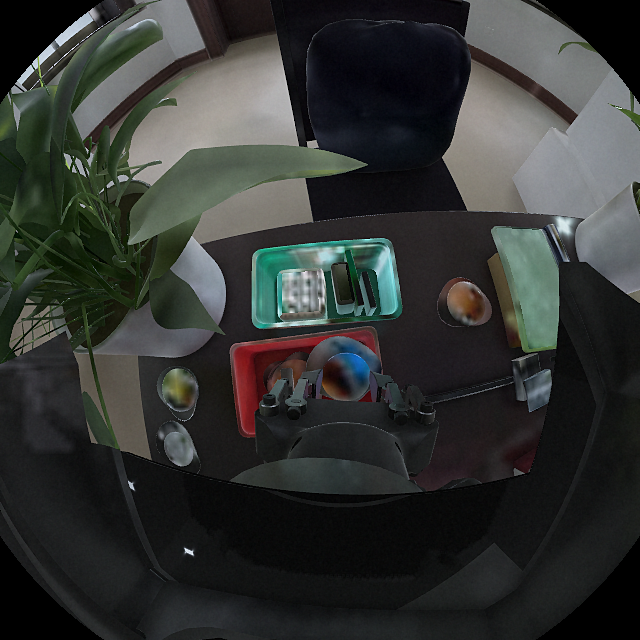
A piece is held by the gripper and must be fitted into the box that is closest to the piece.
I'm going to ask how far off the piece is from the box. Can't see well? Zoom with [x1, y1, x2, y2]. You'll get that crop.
[180, 170, 520, 510]
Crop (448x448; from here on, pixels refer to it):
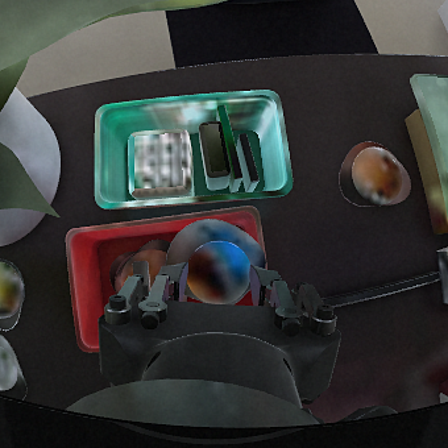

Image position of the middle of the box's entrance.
[165, 283]

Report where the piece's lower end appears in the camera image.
[215, 262]

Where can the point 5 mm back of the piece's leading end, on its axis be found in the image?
[215, 264]

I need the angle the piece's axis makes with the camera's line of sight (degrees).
8

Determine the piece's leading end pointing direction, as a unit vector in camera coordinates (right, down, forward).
[0.09, 0.05, 0.99]

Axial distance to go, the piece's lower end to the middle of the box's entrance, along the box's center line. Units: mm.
Unclear when looking along the axis: probably 0 to 14 mm. A look from the side would settle it.

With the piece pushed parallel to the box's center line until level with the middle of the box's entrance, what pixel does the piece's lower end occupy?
[215, 262]

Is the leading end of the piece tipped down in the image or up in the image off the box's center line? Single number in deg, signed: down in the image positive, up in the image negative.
-8

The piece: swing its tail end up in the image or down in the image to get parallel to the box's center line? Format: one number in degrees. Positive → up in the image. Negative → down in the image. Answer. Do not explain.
8

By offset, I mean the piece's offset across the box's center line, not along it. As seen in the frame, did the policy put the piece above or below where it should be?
Above

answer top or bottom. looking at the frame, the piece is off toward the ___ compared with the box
top

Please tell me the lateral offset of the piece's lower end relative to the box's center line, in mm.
38.5
